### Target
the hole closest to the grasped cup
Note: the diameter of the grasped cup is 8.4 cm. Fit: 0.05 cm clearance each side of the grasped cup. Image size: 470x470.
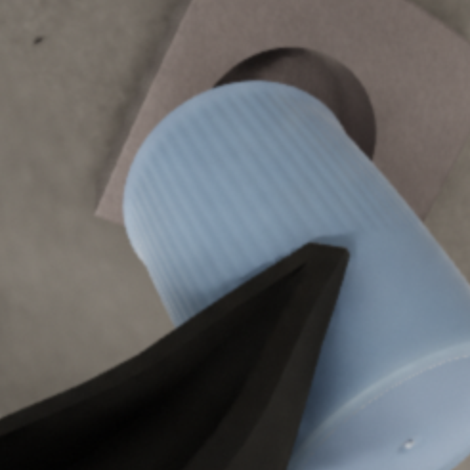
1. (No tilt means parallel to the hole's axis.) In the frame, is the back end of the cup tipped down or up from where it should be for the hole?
down
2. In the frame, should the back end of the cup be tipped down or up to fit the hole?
up
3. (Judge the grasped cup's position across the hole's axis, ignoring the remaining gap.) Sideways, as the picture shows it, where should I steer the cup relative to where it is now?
Further right
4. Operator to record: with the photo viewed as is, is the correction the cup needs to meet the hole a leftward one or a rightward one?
Rightward
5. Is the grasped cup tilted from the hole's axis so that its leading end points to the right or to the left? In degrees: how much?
left, 4.1°
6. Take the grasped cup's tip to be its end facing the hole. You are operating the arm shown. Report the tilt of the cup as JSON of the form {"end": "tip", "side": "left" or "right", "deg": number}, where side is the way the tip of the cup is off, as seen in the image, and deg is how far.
{"end": "tip", "side": "left", "deg": 4.1}
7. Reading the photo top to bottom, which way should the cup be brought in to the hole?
Toward the top
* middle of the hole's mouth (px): [288, 145]
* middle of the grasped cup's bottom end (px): [244, 196]
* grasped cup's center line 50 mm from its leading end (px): [300, 282]
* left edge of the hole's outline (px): [191, 151]
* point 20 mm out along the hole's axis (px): [304, 158]
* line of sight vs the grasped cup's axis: 33.8°
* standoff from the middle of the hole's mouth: 44 mm
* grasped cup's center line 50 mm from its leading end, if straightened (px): [289, 264]
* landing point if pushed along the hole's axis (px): [219, 159]
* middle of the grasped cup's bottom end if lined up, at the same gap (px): [327, 178]
